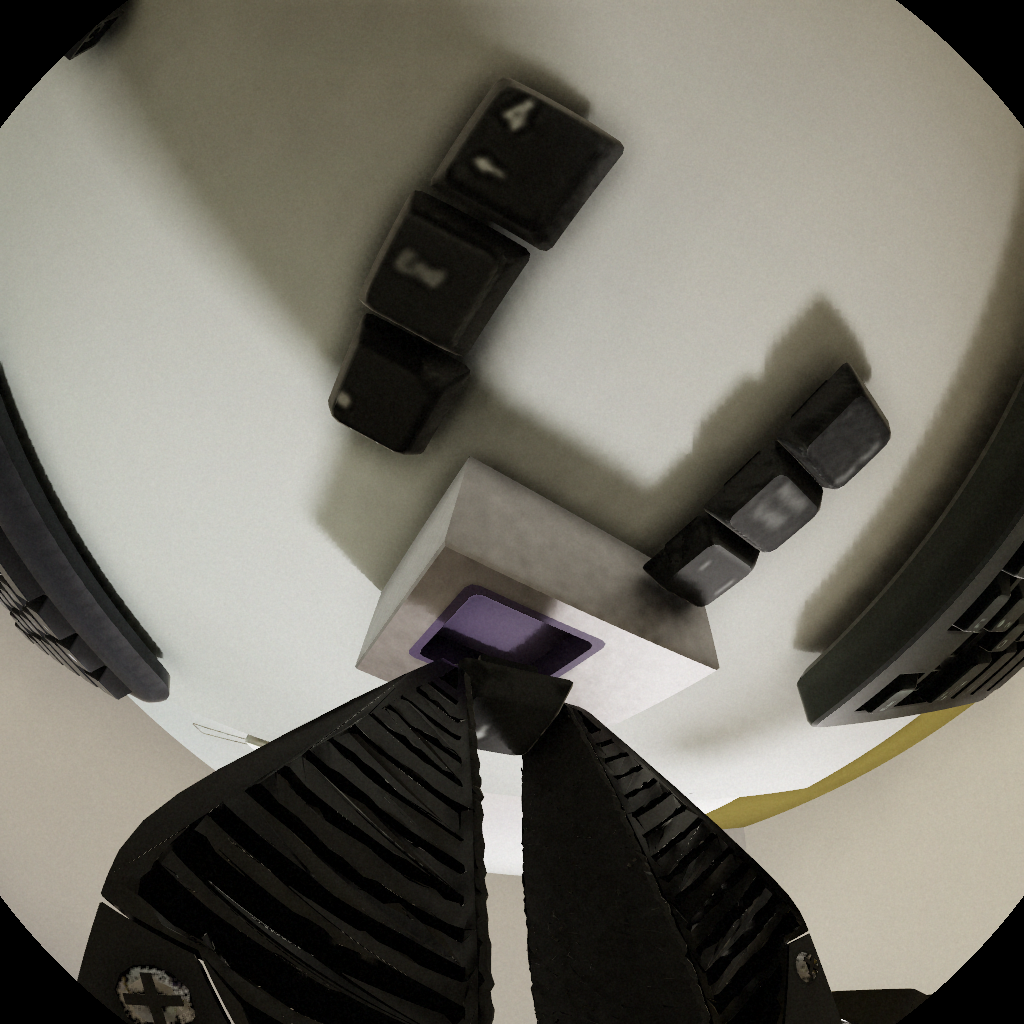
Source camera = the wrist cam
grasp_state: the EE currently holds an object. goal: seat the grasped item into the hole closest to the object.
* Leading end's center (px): (499, 679)
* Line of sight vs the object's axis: 49°
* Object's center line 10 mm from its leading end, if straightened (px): (492, 733)
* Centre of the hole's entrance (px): (501, 651)
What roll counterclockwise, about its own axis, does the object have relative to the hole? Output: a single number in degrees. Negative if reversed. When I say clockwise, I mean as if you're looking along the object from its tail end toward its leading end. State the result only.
11
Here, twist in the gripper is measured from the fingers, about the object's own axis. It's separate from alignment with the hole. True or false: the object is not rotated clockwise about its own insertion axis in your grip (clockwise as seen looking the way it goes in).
True
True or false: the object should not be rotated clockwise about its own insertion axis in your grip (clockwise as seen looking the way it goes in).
False
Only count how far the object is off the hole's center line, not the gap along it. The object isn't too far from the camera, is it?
No, it isn't.
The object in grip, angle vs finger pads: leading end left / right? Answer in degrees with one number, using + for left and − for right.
1
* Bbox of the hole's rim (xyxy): [416, 591, 596, 693]
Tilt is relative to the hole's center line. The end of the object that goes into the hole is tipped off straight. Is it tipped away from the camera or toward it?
away
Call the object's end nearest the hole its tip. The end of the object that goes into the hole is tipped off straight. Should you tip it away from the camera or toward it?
toward
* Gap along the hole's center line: 6.8 mm
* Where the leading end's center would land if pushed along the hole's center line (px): (503, 646)
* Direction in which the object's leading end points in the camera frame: [-0.04, -0.46, 0.89]
